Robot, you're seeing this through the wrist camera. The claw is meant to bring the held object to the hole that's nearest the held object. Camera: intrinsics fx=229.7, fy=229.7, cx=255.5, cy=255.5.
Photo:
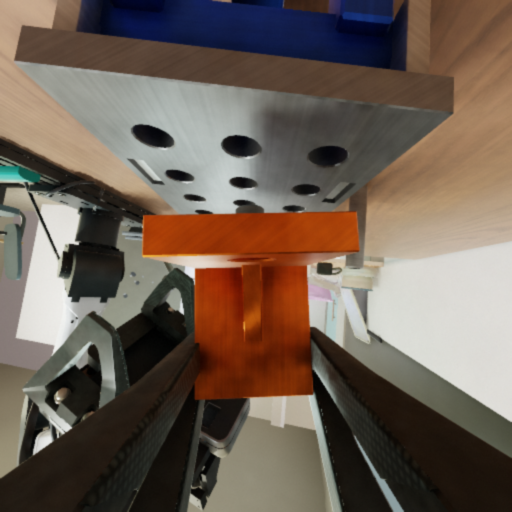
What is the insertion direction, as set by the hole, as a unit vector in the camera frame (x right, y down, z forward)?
[0.10, -0.99, 0.10]
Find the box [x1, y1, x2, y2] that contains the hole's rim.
[229, 177, 257, 189]
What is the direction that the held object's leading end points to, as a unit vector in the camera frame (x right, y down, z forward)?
[-0.03, -0.99, 0.10]
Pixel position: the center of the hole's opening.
x=243, y=183
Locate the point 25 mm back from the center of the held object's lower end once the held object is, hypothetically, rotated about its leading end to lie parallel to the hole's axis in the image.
x=242, y=280
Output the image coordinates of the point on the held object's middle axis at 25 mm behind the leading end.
x=251, y=281
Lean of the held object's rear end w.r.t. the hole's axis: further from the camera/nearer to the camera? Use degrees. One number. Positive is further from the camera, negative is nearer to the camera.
-1
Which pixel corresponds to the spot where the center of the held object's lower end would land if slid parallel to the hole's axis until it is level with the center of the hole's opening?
x=253, y=177
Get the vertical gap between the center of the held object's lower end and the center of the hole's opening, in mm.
11
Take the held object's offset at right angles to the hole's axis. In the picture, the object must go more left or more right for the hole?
More left
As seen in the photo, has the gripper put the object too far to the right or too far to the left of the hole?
It has put it too far to the right.
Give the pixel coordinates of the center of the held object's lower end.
x=249, y=208
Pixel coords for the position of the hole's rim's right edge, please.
x=257, y=185
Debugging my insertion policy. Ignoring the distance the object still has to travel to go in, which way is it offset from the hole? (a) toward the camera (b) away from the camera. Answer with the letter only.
a
